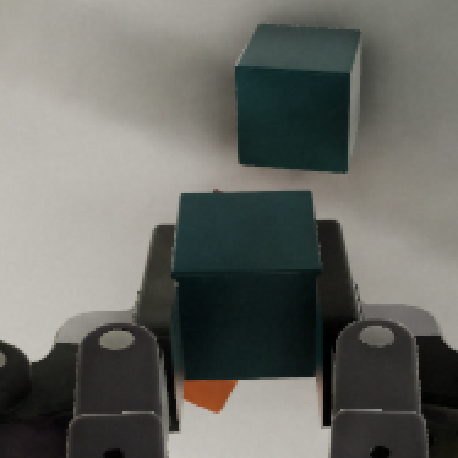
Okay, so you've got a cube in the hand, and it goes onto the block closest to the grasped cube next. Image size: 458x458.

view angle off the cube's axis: 35.6 degrees
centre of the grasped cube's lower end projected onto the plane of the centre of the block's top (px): x=278, y=157
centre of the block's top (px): x=291, y=121
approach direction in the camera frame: [0.18, -0.45, 0.88]

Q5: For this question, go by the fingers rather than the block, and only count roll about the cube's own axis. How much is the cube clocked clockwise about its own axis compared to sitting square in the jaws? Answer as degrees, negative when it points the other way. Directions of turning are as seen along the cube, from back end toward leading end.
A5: -0.9

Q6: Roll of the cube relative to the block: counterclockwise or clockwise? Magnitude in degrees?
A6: counterclockwise, 0.3 degrees
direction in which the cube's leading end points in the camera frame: [-0.03, -0.45, 0.89]

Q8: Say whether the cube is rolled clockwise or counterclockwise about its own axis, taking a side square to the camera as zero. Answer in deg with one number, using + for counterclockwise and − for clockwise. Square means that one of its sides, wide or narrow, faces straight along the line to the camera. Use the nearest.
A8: 1.4
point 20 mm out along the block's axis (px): x=275, y=168

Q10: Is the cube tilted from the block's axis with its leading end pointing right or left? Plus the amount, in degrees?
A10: left, 11.4 degrees
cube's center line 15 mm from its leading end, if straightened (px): x=231, y=291
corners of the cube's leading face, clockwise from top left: x=178, y=191, x=312, y=187, x=311, y=293, x=187, y=296

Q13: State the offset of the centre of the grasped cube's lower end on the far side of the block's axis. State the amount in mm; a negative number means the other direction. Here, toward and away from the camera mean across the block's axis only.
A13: 9.9

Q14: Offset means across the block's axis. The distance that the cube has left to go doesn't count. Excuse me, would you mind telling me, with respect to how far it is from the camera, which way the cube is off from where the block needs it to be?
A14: Too far from the camera
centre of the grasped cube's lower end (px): x=247, y=244

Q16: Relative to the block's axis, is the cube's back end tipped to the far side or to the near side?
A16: near side

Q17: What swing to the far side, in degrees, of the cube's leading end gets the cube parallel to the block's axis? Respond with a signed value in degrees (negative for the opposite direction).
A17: -3.8
